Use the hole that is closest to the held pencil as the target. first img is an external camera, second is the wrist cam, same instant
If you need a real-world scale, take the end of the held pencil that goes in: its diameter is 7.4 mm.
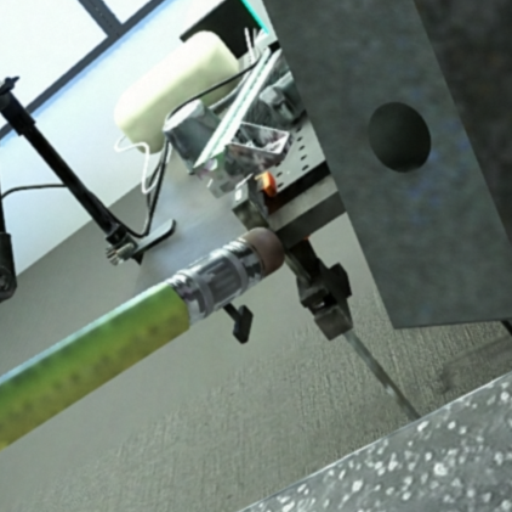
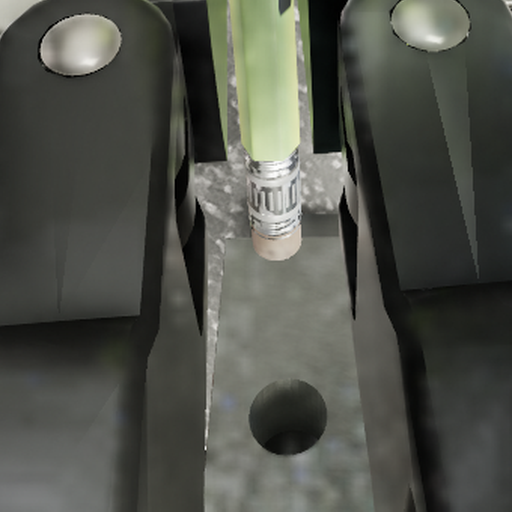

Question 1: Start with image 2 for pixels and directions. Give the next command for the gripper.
Tilt the held pencil's tail end 4° closer to the camera, pivoting on its leading end. Move the held pencil 7 mm closer to the camera. Then guide it straight in.
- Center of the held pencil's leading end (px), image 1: (268, 247)
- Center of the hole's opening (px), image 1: (398, 137)
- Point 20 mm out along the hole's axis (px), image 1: (317, 174)
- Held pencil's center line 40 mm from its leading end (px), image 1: (48, 383)
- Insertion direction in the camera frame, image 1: [0.81, -0.33, 0.48]
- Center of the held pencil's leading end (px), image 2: (277, 243)
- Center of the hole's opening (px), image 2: (288, 415)
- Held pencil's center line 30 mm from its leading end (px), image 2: (266, 80)
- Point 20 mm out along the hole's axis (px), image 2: (282, 344)
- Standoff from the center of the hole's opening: 34 mm
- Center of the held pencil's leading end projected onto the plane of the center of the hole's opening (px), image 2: (287, 374)
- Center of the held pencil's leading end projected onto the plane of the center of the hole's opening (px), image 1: (415, 175)
